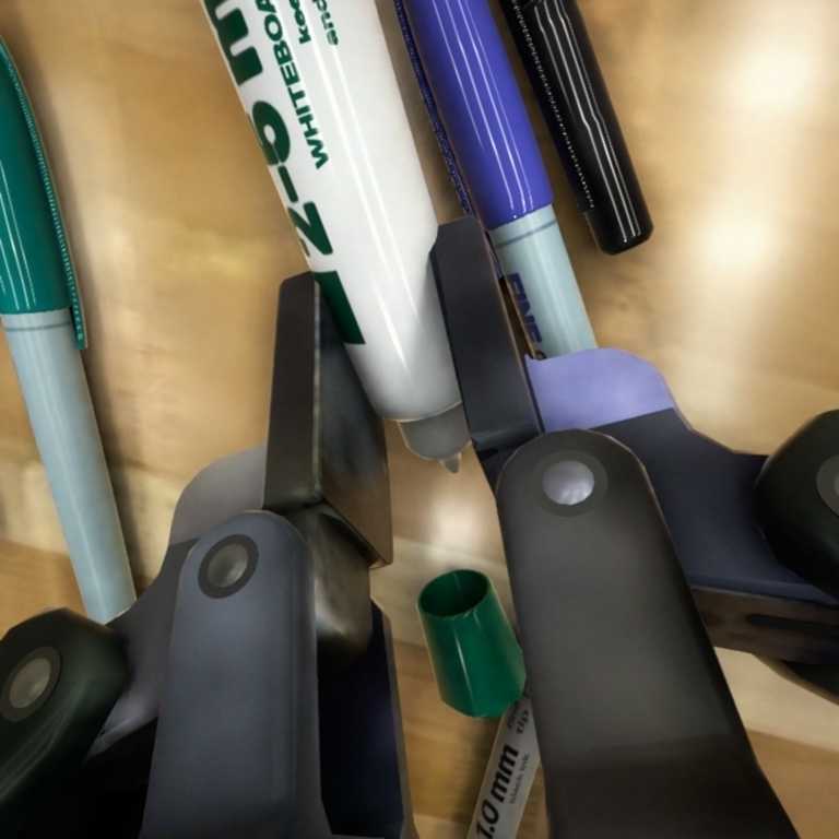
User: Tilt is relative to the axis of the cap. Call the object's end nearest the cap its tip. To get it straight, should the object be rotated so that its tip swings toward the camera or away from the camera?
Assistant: Toward the camera

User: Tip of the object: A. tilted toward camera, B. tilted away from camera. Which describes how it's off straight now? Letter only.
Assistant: B

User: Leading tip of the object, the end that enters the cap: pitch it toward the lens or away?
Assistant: Toward the lens

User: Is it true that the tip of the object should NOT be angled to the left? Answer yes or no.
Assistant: no

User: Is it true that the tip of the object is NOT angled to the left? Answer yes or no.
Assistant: yes

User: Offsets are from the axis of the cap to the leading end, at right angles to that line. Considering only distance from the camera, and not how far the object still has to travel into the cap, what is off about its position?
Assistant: It is too close to the camera

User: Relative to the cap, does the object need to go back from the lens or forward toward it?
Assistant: Back from the lens, 10.1 mm.

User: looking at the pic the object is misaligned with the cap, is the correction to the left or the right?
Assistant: to the left
